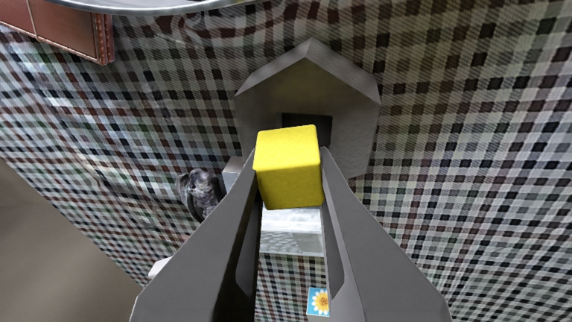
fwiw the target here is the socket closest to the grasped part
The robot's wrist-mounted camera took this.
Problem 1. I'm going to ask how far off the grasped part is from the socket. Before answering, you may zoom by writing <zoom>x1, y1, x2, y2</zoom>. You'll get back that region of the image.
<zoom>230, 60, 390, 220</zoom>
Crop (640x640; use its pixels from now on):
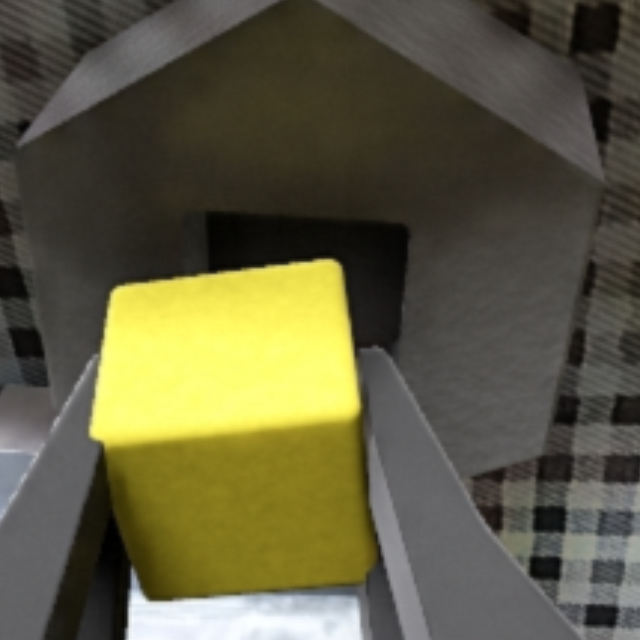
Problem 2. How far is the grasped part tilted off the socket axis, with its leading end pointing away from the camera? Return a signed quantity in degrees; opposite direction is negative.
-1.2
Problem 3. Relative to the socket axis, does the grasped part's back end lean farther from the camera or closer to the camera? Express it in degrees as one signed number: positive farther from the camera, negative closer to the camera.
1.2
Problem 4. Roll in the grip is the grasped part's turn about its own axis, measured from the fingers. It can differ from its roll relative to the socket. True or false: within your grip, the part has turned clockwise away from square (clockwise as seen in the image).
False
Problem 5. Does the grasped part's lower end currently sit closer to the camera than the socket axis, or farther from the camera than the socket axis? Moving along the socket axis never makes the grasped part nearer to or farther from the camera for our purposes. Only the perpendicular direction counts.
closer
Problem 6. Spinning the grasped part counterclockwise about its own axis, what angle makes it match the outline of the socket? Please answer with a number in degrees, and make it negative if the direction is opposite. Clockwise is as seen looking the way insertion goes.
-7.8
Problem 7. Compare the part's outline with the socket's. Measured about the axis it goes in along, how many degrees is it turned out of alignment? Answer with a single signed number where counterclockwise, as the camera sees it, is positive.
+7.8 degrees
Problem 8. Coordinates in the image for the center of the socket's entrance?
(292, 312)
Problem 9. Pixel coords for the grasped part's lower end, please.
(241, 357)
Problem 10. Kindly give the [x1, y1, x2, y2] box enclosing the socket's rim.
[180, 209, 412, 407]
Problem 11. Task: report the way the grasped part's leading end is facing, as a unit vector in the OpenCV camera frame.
[0.02, -0.66, 0.75]
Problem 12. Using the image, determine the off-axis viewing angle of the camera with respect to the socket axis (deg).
34.0
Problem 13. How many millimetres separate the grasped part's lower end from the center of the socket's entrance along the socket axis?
18 mm
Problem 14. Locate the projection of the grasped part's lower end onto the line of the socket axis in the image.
(274, 392)
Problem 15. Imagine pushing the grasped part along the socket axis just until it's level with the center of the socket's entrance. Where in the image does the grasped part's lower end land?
(262, 280)
